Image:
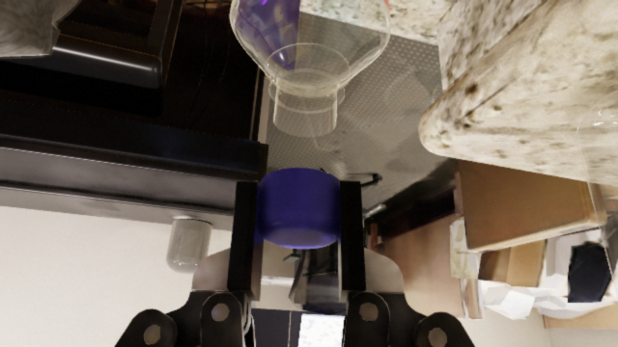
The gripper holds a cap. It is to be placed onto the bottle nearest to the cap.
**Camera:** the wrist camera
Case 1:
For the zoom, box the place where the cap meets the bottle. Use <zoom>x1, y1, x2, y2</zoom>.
<zoom>200, 20, 440, 260</zoom>
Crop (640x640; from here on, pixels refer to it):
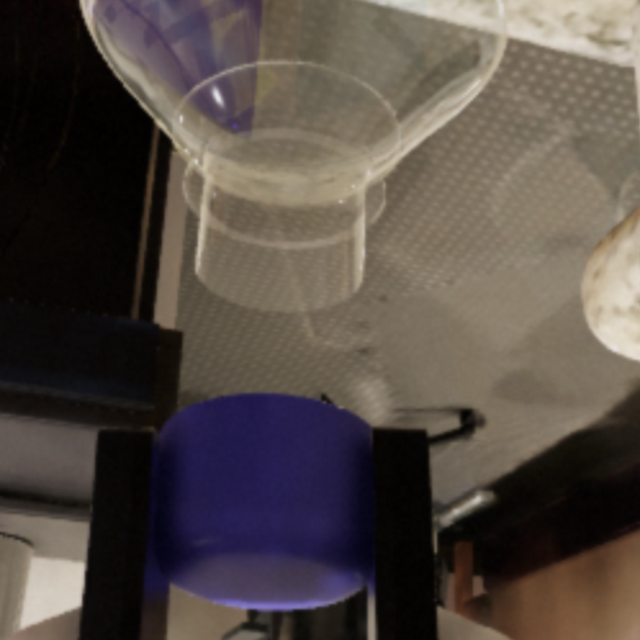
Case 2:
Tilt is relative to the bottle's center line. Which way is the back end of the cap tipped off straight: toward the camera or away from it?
The back end is tipped toward the camera.
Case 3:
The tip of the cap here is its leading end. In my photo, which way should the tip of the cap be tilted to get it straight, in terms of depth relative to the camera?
Toward the camera
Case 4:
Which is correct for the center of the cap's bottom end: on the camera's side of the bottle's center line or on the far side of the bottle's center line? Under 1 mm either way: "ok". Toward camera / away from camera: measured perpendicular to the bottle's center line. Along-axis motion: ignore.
Camera's side
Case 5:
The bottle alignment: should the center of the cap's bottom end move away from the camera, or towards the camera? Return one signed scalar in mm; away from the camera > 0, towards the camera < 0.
2
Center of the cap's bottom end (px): (271, 445)
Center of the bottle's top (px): (279, 274)
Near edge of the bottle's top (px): (281, 230)
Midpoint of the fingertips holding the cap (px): (267, 454)
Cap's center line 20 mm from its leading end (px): (263, 582)
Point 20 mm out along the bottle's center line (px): (272, 395)
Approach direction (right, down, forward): [0.05, -0.93, 0.37]
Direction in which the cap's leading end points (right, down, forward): [0.04, -0.88, 0.48]
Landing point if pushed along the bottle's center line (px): (281, 268)
